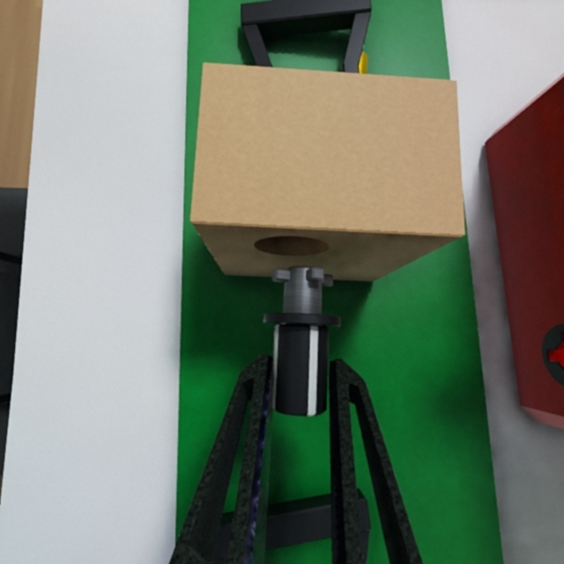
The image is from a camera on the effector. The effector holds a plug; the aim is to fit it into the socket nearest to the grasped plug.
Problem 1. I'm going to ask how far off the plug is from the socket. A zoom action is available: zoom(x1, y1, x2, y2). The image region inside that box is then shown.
zoom(200, 200, 480, 480)
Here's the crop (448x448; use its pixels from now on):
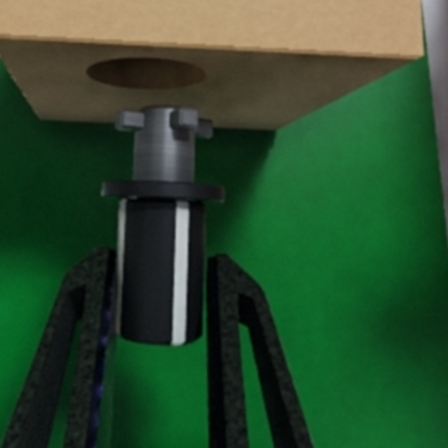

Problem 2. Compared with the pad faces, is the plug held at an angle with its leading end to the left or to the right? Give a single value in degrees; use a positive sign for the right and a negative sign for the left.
4

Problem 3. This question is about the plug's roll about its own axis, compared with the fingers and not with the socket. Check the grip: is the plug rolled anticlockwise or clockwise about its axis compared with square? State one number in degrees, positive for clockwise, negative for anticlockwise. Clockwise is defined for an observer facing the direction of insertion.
-16

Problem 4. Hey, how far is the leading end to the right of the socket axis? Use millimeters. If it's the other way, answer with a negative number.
4

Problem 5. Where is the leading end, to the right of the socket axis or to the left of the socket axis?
right

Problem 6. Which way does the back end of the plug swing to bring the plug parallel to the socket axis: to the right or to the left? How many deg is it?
0°

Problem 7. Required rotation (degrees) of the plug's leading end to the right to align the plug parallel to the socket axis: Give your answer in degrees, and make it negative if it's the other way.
0

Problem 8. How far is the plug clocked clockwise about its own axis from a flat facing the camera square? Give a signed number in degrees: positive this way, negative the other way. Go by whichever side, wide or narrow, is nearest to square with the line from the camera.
-19

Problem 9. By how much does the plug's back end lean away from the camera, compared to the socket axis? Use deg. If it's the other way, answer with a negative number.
0

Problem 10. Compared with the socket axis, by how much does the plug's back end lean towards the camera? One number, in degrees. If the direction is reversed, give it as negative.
0
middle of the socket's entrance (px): [146, 75]
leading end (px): [165, 109]
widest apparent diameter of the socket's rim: 121 px
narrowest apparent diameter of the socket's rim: 32 px
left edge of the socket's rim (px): [86, 73]
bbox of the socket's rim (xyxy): [85, 57, 206, 89]
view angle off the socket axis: 75°
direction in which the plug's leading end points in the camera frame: [0.04, -0.99, 0.15]
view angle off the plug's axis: 79°
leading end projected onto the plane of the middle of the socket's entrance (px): [166, 75]
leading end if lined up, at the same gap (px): [144, 109]
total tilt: 1°
